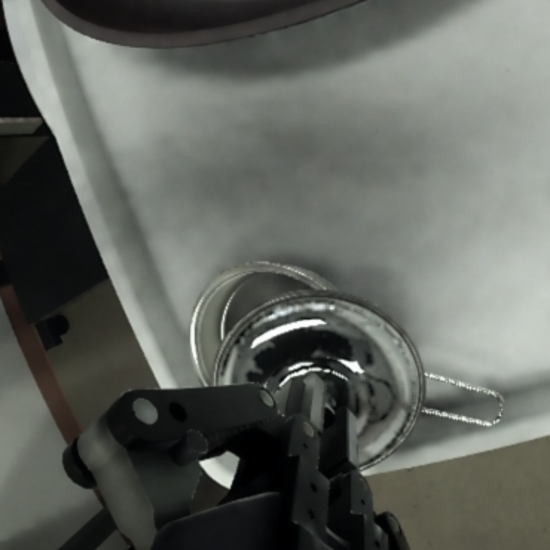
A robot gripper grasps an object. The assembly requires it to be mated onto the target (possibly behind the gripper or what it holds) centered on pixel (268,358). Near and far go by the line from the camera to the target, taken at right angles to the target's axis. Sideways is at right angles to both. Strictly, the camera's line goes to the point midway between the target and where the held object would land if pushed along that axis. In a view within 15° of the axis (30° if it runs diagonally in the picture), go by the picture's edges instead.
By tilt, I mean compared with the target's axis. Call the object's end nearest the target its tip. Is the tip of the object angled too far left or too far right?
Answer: Too far left

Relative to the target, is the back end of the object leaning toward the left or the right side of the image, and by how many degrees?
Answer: Toward the right side, 13 degrees

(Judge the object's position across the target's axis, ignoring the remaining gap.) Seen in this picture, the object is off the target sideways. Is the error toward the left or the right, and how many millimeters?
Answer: Toward the right, 28.0 mm

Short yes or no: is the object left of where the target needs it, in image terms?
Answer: No

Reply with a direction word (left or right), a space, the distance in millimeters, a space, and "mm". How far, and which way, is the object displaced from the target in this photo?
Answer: right 28.0 mm
